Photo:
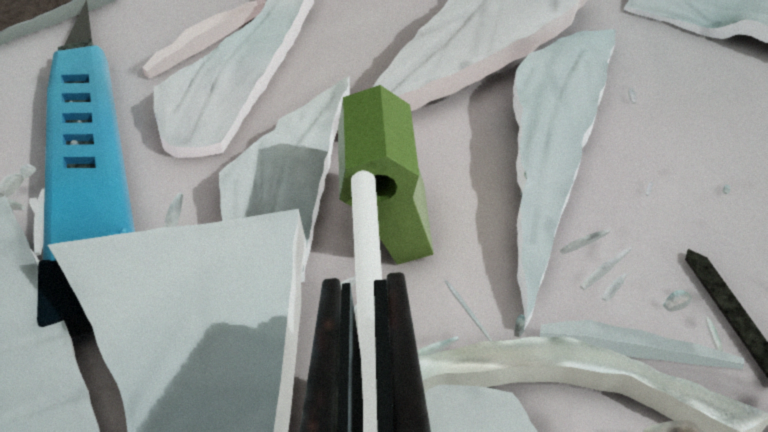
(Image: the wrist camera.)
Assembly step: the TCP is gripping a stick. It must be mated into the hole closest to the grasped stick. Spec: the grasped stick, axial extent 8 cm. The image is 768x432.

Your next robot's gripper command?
Tilt the stick's tail end 13° closer to the camera, pivoting on its leading end. Move the stick 4.5 mm right and 6.4 mm farther from the camera. Then guide it straight in.
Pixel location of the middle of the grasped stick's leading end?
(362,174)
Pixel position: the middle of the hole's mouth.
(379,188)
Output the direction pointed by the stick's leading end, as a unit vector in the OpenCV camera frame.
[-0.06, -0.84, 0.53]
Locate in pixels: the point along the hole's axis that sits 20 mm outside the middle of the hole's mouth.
(382,236)
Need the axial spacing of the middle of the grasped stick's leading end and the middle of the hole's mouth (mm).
0.6 mm
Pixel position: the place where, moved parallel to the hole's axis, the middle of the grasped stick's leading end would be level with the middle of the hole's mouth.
(362,173)
